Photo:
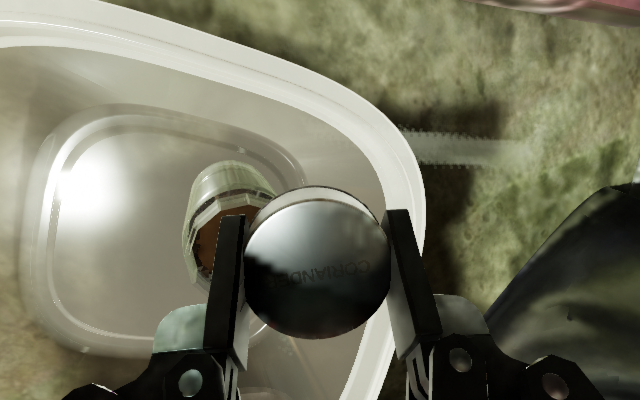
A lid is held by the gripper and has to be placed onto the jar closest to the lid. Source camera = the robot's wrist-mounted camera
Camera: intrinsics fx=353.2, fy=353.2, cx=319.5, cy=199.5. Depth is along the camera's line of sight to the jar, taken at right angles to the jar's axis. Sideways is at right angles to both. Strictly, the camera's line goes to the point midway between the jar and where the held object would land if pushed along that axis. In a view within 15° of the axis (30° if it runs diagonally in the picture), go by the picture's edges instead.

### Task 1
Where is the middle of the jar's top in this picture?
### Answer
[245, 256]

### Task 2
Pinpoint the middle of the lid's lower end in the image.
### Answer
[314, 253]

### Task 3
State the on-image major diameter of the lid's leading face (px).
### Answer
141 px

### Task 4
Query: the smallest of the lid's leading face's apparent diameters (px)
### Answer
130 px

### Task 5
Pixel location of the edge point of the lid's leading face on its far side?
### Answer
[339, 310]

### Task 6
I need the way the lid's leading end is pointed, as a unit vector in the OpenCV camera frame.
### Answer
[-0.07, -0.26, 0.96]

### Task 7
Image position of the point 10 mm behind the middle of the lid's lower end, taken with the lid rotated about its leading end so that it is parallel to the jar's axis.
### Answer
[324, 266]

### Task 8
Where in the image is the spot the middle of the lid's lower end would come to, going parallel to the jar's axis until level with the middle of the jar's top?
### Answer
[306, 242]
